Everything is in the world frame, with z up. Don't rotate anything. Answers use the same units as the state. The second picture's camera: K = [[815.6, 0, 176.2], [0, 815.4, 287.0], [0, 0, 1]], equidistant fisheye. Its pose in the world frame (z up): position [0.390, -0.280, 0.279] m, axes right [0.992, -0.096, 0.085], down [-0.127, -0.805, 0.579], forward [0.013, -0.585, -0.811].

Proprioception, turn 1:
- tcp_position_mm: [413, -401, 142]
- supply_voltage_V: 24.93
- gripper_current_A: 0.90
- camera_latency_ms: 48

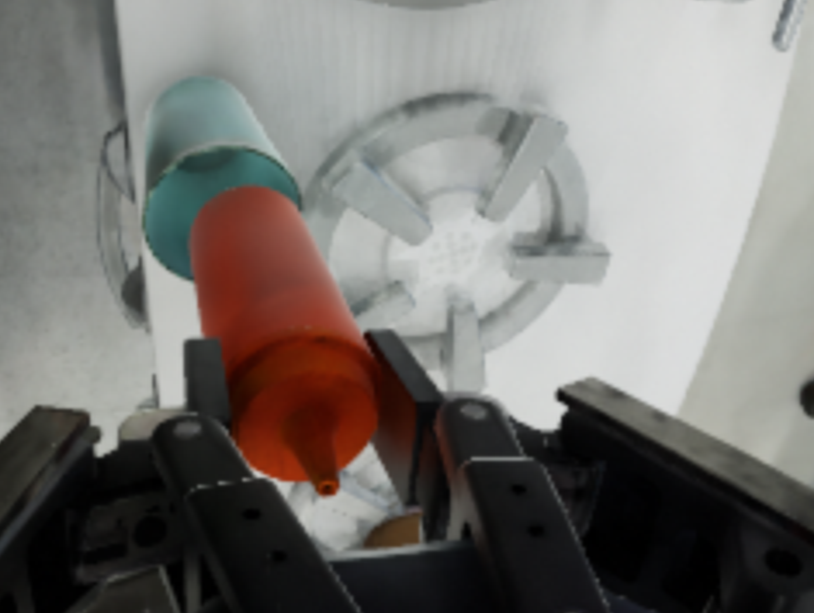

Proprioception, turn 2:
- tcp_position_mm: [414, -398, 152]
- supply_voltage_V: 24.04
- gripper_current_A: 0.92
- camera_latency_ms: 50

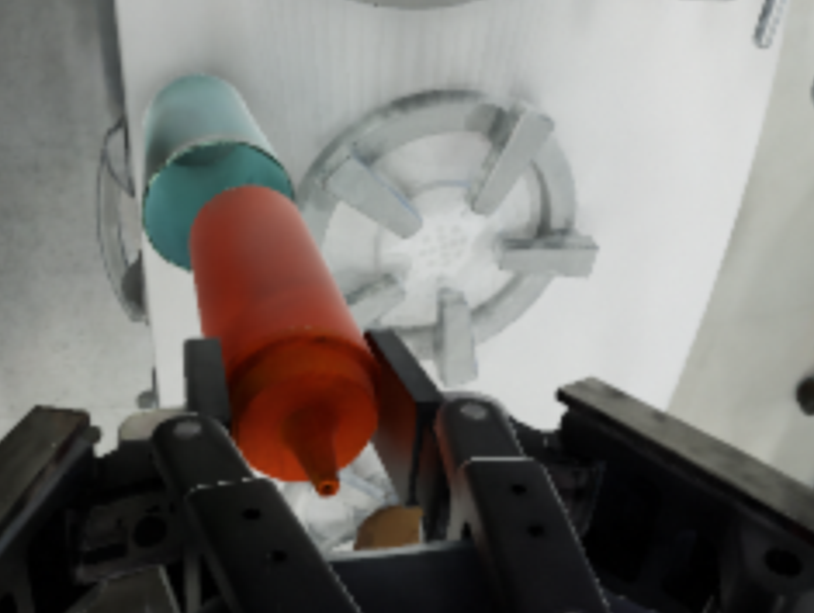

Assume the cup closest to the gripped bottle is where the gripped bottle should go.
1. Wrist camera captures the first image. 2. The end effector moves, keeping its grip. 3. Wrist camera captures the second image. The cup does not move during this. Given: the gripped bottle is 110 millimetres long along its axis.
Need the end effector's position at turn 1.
[413, -401, 142]
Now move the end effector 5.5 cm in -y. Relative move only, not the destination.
[0, -55, 0]
